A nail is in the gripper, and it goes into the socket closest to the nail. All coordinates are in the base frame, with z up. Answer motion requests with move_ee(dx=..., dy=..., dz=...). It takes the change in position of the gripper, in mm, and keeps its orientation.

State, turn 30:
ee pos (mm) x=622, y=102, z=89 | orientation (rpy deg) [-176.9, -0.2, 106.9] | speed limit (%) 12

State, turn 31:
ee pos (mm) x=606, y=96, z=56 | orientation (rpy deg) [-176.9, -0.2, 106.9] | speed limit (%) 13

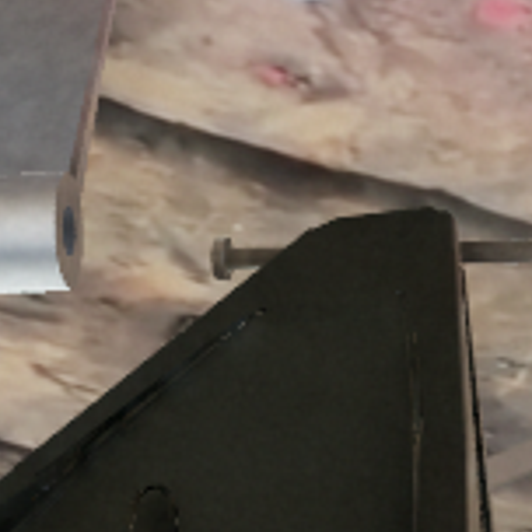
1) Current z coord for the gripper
56
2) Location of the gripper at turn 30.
x=622, y=102, z=89
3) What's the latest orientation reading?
[-176.9, -0.2, 106.9]
